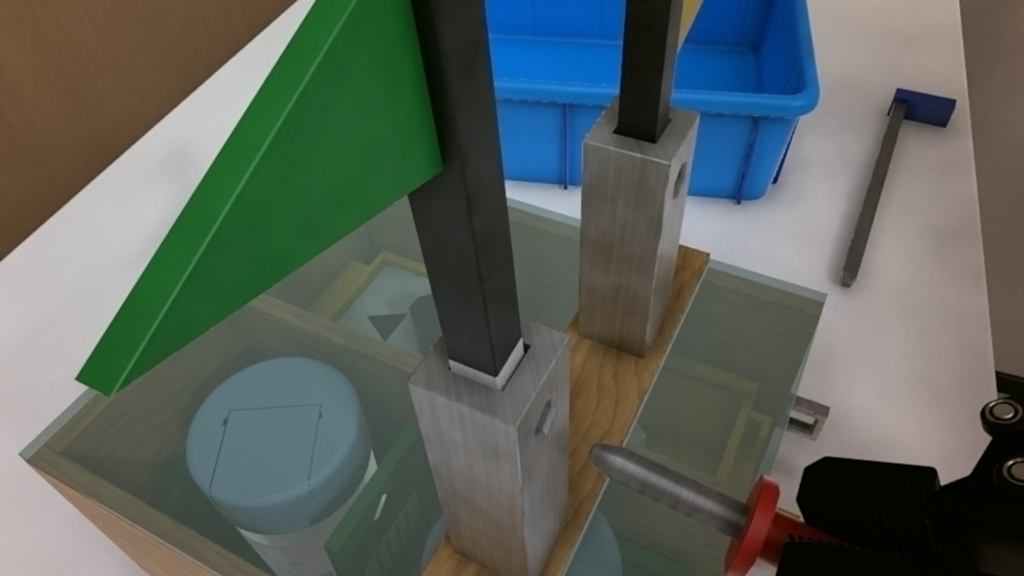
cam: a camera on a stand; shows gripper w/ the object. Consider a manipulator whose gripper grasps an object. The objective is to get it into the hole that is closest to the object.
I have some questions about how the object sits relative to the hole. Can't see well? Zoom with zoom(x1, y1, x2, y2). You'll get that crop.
zoom(440, 266, 750, 576)
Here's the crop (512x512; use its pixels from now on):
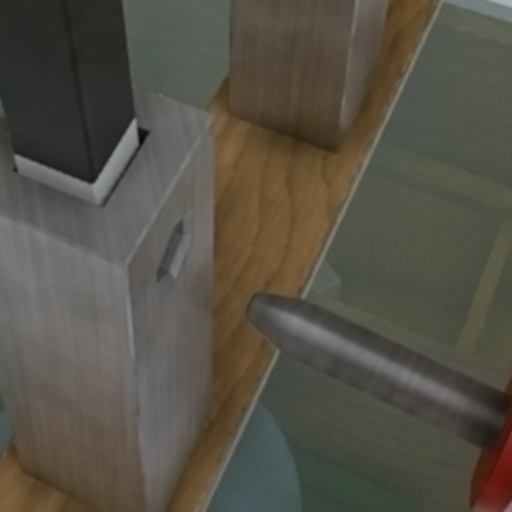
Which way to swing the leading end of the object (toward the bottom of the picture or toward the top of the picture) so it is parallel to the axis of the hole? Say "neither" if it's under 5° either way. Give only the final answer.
neither
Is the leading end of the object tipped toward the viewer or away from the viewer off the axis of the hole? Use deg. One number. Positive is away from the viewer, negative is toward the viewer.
-4
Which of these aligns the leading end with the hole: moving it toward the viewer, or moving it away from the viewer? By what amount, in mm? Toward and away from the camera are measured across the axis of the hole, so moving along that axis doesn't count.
4.6 mm toward
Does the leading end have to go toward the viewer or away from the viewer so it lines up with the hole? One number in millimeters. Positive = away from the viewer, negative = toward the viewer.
-4.6
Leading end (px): (249, 305)
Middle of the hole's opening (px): (174, 253)
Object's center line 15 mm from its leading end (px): (384, 369)
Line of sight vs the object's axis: 84°
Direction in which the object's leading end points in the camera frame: [-0.89, -0.37, 0.28]
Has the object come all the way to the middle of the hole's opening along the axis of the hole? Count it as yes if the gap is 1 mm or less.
No
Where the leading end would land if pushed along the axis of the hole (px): (177, 274)
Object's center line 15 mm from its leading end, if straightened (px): (386, 362)
